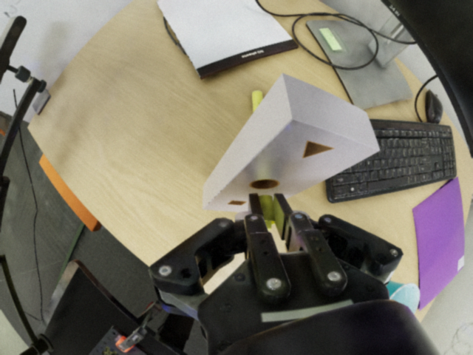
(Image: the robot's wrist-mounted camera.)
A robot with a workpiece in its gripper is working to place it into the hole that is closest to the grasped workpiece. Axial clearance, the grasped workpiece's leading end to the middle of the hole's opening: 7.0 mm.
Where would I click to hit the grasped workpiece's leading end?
x=264, y=198
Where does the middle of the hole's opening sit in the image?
x=264, y=184
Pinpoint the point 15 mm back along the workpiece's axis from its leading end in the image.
x=265, y=214
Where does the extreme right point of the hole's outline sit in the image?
x=277, y=183
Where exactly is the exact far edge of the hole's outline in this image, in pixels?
x=264, y=188
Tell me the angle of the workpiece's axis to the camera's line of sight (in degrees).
69
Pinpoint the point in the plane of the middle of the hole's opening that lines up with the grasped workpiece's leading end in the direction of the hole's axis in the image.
x=263, y=190
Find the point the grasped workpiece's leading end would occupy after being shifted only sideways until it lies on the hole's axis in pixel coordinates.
x=264, y=192
